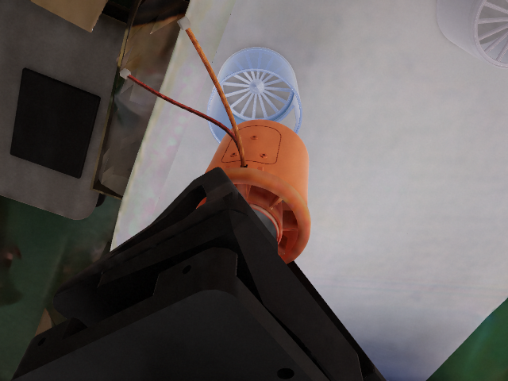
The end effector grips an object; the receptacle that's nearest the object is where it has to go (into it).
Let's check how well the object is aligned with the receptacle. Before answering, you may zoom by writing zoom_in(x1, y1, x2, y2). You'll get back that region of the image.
zoom_in(160, 50, 360, 250)
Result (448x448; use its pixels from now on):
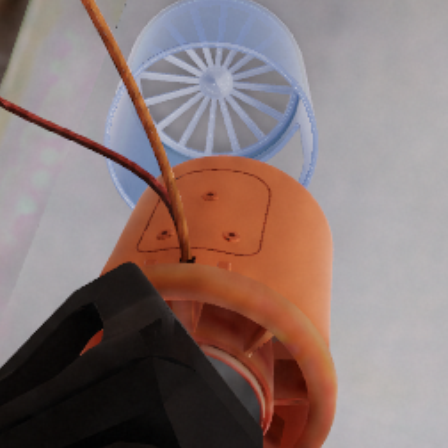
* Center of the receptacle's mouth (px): (211,148)
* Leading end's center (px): (230,245)
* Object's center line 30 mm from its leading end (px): (210,320)
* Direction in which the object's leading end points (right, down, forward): [0.16, -0.59, 0.79]
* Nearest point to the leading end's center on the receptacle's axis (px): (207,197)
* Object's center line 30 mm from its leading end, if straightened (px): (228,309)
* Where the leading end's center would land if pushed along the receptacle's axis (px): (231,193)

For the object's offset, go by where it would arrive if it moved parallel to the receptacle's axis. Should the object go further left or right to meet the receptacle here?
left

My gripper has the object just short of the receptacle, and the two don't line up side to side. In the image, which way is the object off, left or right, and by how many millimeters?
Right, 6.1 mm

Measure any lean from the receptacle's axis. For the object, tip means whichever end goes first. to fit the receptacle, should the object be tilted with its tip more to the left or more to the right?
left

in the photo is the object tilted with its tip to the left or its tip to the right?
right

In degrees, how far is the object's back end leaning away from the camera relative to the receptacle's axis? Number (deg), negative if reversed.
6

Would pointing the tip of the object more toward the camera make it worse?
Yes

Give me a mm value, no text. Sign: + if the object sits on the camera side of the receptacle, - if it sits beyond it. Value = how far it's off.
-12.5
